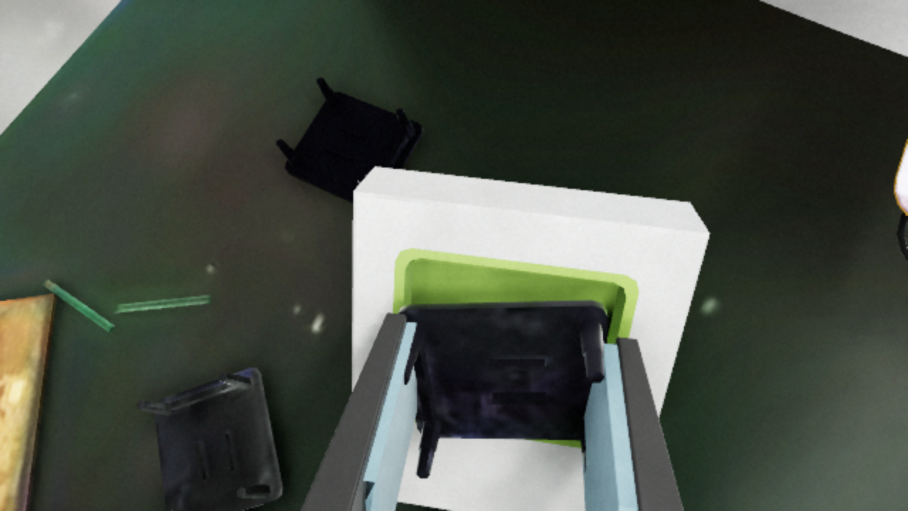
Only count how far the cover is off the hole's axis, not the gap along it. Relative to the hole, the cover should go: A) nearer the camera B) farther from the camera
A
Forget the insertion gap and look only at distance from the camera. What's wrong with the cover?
Too far from the camera.
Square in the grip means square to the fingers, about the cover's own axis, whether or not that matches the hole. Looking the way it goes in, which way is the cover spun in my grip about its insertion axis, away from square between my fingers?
Counterclockwise
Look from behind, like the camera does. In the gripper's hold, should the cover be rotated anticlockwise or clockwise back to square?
It should be rotated clockwise by 9 degrees.
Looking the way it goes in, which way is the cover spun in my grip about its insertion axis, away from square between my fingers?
Counterclockwise
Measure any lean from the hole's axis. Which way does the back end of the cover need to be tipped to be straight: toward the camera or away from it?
The back end needs to be tipped toward the camera.
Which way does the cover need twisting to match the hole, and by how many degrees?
Clockwise, 10°
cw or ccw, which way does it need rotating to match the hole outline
cw
